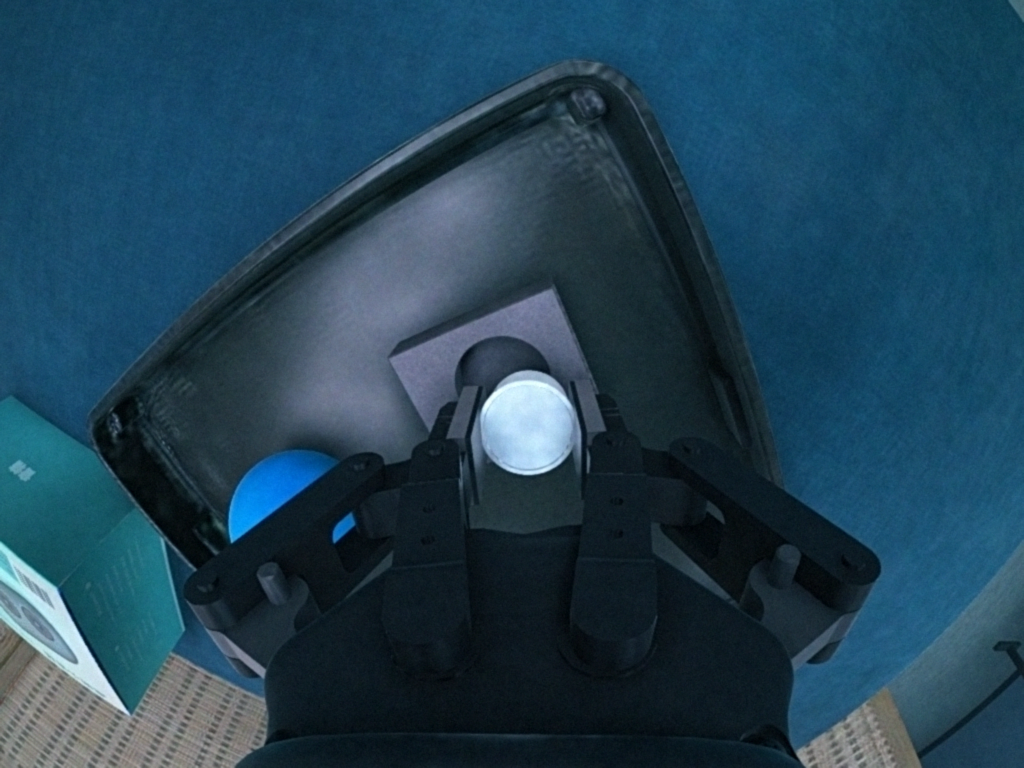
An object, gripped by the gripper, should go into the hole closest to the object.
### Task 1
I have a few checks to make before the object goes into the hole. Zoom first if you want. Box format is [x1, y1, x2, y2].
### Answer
[390, 230, 650, 490]
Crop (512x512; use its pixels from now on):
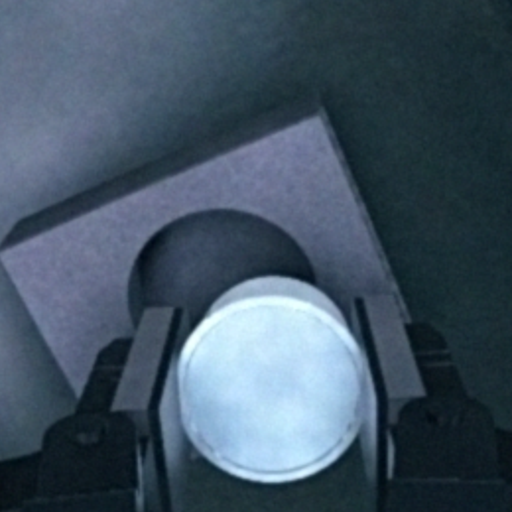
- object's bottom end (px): (274, 352)
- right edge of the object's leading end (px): (352, 358)
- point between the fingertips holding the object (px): (272, 370)
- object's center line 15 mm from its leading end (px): (272, 376)
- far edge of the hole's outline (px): (217, 384)
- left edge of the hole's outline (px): (127, 293)
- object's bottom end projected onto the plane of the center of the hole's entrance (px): (274, 339)
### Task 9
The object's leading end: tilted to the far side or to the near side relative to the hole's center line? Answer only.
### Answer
far side
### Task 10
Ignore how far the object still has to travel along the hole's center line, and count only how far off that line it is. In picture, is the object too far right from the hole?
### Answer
Yes
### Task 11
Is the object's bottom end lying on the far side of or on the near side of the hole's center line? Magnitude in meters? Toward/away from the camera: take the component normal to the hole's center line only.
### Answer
0.007 m to the far side
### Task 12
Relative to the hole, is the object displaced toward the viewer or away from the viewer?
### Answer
Away from the viewer
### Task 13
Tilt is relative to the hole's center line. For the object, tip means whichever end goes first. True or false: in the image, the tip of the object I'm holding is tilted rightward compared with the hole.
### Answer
True
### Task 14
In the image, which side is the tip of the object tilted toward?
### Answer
Right
